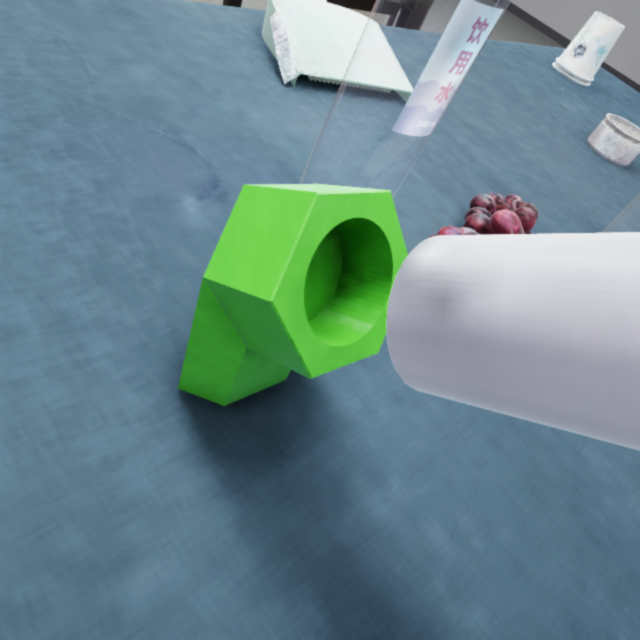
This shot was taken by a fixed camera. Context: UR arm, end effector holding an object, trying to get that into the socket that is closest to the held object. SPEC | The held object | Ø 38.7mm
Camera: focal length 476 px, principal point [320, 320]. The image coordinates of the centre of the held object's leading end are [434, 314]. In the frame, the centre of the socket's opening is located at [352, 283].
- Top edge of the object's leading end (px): [448, 238]
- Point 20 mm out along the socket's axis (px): [405, 298]
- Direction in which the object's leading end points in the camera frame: [-0.68, -0.11, 0.73]
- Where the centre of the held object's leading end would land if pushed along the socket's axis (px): [336, 286]
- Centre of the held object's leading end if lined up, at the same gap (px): [449, 310]
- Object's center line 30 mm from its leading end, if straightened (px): [558, 350]
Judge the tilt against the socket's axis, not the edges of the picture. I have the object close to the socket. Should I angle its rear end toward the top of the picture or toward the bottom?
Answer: Bottom
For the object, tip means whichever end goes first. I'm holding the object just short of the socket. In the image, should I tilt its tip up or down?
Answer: Up
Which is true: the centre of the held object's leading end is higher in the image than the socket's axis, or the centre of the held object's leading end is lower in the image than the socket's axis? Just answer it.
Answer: Lower
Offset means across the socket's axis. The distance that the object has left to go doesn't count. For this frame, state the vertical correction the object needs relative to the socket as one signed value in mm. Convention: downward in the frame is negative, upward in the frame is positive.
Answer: +2.0 mm
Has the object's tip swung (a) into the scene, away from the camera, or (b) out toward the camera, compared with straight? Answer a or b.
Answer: a
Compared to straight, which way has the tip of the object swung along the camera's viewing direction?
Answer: Away from the camera
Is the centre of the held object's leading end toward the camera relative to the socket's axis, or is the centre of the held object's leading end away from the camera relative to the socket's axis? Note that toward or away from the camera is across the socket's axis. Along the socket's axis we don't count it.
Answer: Toward
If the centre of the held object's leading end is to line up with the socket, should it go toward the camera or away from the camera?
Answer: Away
